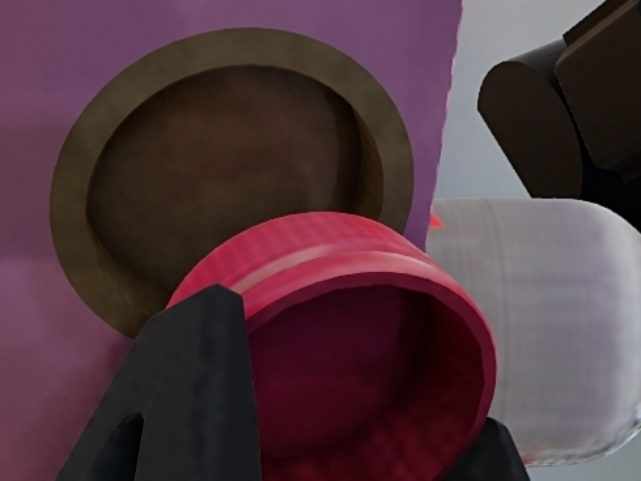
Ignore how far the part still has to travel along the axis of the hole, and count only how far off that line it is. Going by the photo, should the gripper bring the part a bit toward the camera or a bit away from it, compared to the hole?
A bit toward the camera, 10 mm.

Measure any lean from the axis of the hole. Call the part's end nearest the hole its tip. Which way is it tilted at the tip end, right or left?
left

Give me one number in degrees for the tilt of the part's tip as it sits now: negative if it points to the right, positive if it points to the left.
+4°

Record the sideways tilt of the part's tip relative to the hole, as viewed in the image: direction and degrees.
Left, 4°

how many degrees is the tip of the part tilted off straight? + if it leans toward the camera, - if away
-2°

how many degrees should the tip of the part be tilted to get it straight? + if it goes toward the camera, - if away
+2°

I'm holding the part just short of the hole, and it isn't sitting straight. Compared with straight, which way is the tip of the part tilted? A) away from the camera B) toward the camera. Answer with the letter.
A
